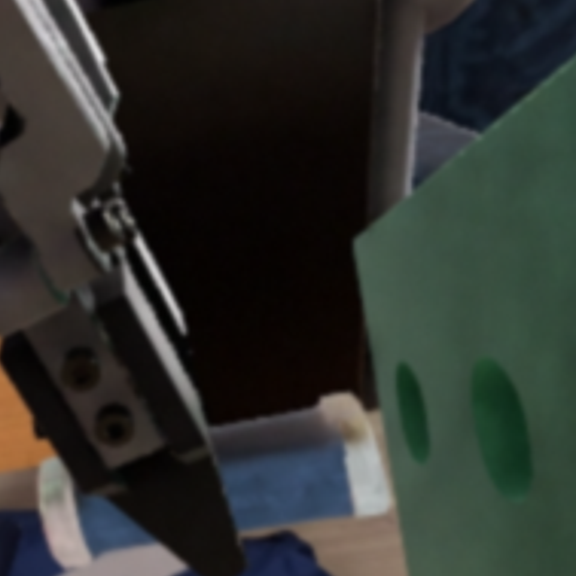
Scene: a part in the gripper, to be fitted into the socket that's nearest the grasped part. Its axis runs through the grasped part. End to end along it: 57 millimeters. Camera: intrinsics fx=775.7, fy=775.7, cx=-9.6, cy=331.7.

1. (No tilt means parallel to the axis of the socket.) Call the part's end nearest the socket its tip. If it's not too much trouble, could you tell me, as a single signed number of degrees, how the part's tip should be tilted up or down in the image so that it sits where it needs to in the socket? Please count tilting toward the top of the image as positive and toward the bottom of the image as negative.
-6°
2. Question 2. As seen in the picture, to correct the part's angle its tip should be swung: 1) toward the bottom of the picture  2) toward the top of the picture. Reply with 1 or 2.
1
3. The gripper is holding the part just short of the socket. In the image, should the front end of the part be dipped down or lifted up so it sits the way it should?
down
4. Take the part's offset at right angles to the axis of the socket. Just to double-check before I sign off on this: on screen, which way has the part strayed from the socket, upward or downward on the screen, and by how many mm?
Downward, 1.6 mm
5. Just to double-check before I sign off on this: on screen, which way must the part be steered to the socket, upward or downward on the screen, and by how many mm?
Upward, 1.6 mm
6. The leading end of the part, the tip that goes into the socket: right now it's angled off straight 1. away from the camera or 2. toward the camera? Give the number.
2
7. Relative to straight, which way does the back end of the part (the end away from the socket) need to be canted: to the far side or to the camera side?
Camera side
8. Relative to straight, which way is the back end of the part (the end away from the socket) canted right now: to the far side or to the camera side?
Far side
